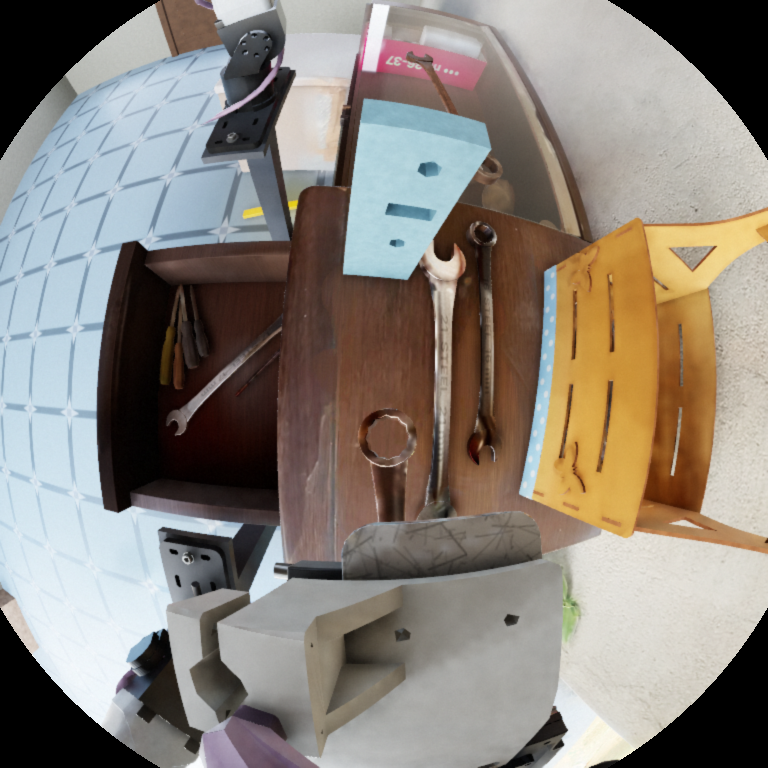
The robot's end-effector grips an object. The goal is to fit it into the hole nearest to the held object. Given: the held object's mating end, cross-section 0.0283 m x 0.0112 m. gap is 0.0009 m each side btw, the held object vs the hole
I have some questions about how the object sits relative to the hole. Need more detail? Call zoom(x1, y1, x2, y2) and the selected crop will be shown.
zoom(170, 160, 640, 630)
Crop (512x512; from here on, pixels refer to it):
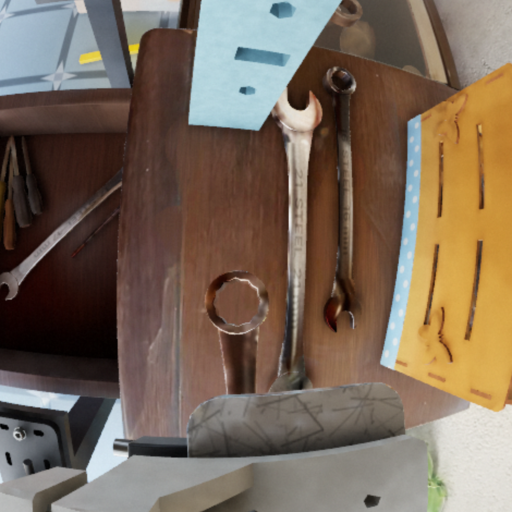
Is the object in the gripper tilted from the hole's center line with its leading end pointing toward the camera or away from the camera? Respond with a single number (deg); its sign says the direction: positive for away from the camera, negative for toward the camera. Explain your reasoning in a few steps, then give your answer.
Leading end at [236, 271]
50 mm back along its center line: [240, 377]
If it were straight, that would be at [232, 372]
The difference has a component of 6.0 px toward the camera
At about 0.65 px/mm, that's 6.0 / 0.65 = 9.2 mm
Its rear end leans asin(9.2 / 50) = 11° that way, so its leading end points away from the camera
=> 11
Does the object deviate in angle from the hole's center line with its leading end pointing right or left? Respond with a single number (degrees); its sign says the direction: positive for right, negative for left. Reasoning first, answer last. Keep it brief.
Leading end at [236, 271]
50 mm back along its center line: [240, 377]
If it were straight, that would be at [232, 372]
The difference has a component of 8.3 px right
At about 2.1 px/mm, that's 8.3 / 2.1 = 4.0 mm
Its rear end leans asin(4.0 / 50) = 5° that way, so its leading end points left
=> -5
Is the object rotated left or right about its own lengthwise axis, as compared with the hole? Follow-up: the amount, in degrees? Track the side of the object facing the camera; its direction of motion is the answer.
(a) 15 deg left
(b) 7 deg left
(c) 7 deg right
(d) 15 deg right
a
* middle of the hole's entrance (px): [262, 56]
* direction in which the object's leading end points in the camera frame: [-0.04, -0.97, 0.25]
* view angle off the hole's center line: 54 deg
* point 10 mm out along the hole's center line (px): [262, 70]
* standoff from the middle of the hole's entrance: 118.7 mm
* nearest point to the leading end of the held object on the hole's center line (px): [258, 272]
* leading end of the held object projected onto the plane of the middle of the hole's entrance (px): [243, 56]
